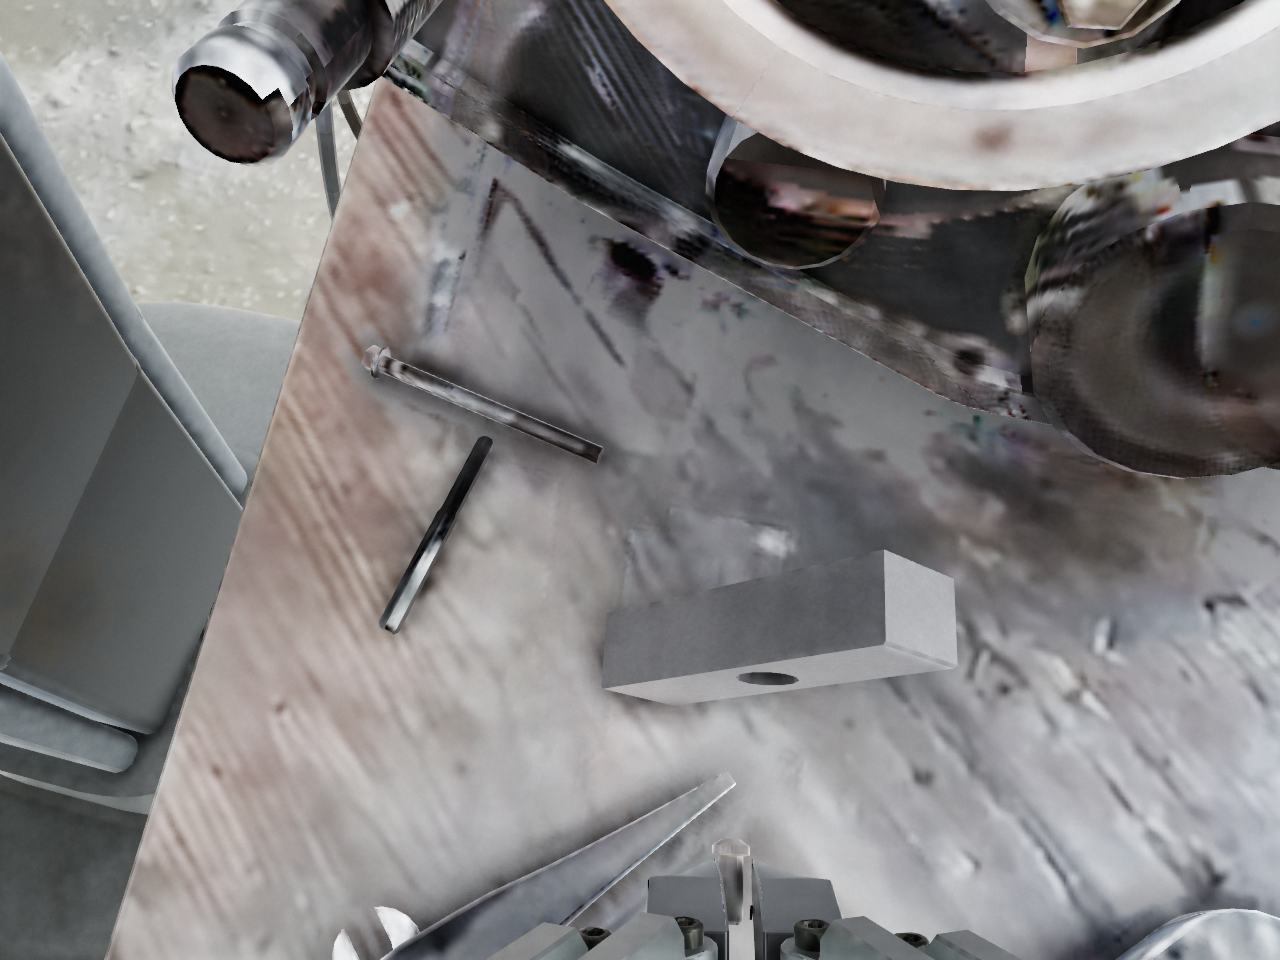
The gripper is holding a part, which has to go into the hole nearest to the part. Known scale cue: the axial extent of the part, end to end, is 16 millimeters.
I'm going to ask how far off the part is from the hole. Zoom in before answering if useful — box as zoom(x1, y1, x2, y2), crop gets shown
zoom(580, 580, 940, 940)
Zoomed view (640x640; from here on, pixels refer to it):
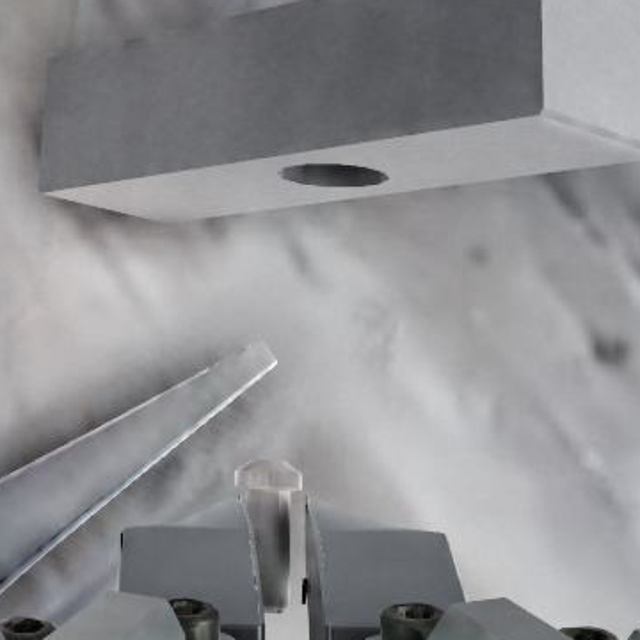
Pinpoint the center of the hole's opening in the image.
(332, 175)
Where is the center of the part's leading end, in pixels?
(268, 460)
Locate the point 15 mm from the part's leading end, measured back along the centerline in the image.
(267, 604)
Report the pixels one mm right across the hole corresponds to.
8.6
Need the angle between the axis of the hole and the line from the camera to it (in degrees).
78°
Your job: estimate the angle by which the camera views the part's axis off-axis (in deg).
87°
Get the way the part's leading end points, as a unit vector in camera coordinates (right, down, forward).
[0.04, -0.93, 0.36]
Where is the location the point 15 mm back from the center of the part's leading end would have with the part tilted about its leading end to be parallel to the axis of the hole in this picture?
(263, 604)
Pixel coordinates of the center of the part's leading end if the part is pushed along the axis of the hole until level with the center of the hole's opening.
(277, 177)
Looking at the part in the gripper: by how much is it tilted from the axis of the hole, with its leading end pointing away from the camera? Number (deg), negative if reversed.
-1
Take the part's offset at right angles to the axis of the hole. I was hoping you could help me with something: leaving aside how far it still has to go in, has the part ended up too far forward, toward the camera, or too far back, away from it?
back
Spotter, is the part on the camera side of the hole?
No
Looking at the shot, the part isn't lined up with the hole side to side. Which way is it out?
Left
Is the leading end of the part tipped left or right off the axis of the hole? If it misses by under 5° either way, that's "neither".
neither
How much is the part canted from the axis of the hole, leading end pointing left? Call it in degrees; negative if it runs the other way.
1
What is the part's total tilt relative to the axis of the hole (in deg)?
2°
